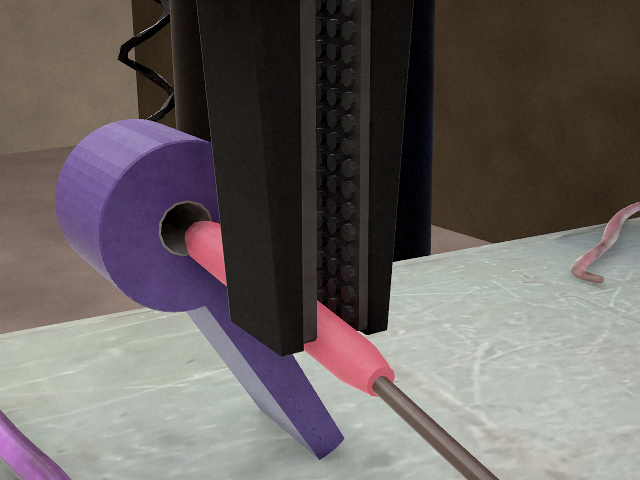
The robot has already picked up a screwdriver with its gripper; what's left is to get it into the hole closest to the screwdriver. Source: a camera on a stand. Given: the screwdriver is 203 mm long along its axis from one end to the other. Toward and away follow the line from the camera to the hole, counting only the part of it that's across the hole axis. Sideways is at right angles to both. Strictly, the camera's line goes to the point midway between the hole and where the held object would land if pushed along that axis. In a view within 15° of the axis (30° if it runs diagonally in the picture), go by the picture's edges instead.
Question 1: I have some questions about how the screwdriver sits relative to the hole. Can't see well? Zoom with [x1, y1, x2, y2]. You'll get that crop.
[130, 170, 250, 290]
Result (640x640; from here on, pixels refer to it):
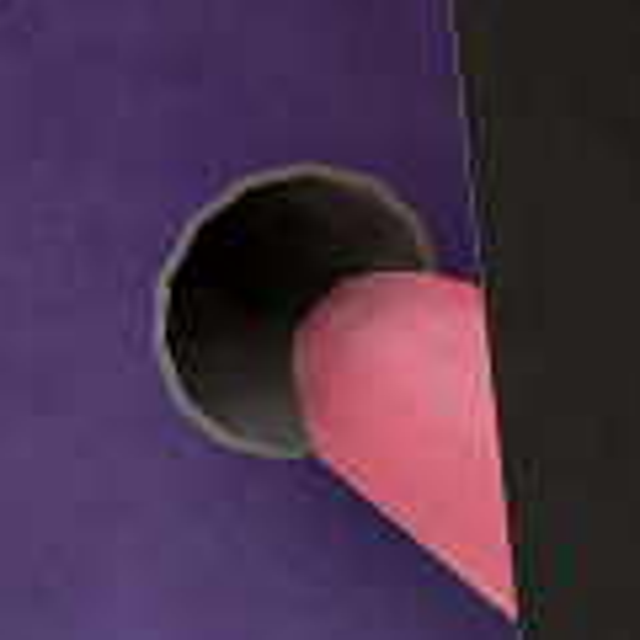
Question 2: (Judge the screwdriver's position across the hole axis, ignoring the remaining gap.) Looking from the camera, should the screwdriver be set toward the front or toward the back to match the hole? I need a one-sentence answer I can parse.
It should be set toward the front.
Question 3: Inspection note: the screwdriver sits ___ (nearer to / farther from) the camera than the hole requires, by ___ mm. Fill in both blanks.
Farther from, 3 mm
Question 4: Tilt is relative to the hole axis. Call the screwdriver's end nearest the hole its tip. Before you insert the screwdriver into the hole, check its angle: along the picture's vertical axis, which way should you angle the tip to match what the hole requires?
Down
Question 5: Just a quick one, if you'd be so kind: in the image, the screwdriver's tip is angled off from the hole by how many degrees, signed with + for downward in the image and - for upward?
-6°
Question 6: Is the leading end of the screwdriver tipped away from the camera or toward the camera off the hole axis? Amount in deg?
toward, 6 deg
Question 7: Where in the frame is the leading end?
(366, 347)
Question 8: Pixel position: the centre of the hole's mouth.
(299, 311)
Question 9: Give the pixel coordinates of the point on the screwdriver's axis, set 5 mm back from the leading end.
(416, 389)
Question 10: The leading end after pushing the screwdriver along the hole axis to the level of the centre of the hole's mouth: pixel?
(353, 339)
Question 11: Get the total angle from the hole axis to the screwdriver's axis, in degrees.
8 deg
